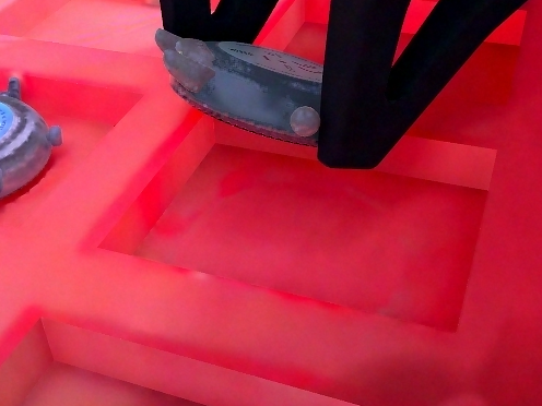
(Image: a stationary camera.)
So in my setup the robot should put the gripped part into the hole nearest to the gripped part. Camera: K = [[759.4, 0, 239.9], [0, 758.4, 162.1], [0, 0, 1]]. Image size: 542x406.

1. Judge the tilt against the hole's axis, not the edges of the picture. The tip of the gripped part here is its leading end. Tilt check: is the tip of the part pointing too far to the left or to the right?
left
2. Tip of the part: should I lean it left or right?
Right.
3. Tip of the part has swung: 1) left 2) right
1
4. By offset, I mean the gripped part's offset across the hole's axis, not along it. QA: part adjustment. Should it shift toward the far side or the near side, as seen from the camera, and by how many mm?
Near side, 10.0 mm
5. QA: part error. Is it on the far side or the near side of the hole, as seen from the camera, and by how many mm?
Far side, 10.0 mm
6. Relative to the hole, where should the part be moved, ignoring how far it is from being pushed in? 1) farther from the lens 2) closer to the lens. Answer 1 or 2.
2
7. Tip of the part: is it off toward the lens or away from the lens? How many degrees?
Toward the lens, 19°
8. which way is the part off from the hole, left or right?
left
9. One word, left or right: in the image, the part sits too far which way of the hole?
left
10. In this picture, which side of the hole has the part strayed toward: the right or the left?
It has strayed toward the left.
